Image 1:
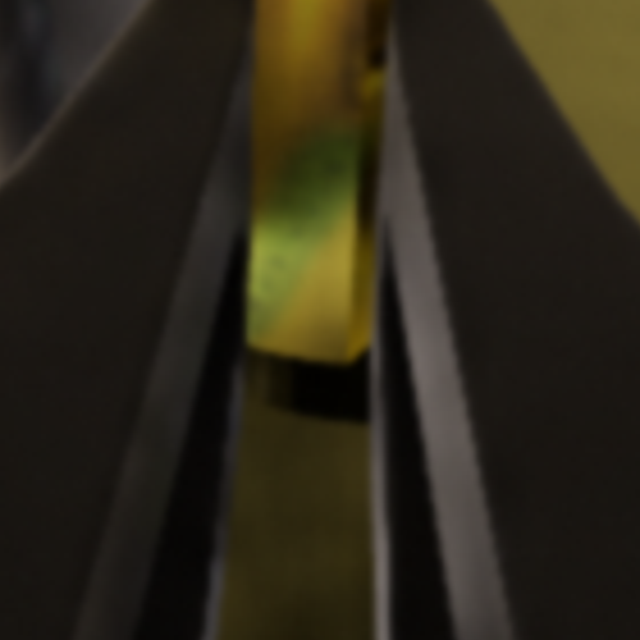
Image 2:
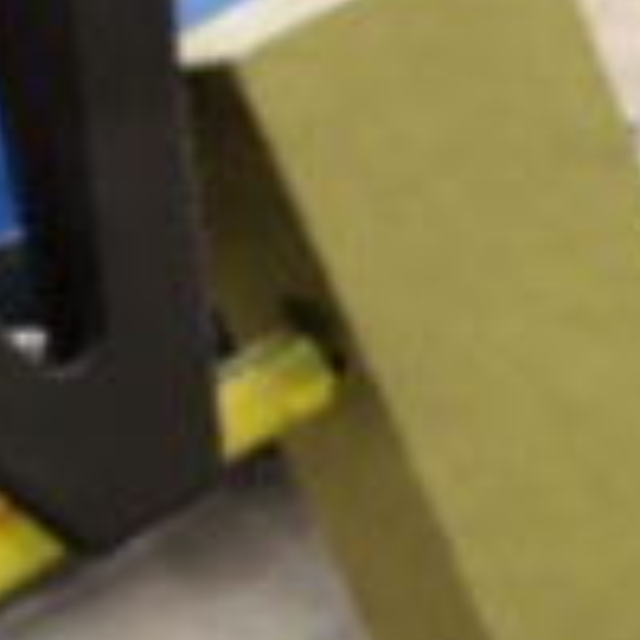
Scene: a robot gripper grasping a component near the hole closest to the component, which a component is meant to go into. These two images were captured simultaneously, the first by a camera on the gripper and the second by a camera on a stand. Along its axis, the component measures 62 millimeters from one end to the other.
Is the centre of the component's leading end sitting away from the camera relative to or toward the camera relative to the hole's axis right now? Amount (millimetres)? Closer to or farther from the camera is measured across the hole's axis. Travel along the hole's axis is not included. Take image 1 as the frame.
1.6 mm away
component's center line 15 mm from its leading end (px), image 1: (315,153)
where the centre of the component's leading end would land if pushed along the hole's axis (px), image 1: (308,346)
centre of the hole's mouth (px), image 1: (335,368)
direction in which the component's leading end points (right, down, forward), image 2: [0.85, -0.47, 0.25]
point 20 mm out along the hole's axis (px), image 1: (343,133)
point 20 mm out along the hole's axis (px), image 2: (128,447)
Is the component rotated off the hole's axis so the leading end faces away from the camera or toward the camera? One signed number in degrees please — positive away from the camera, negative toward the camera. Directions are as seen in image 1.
1
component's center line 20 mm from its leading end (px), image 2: (120,470)
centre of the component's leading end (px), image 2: (312,361)
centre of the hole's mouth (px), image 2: (315,335)
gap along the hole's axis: 2.0 mm
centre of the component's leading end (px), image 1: (308,325)
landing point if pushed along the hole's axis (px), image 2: (330,350)
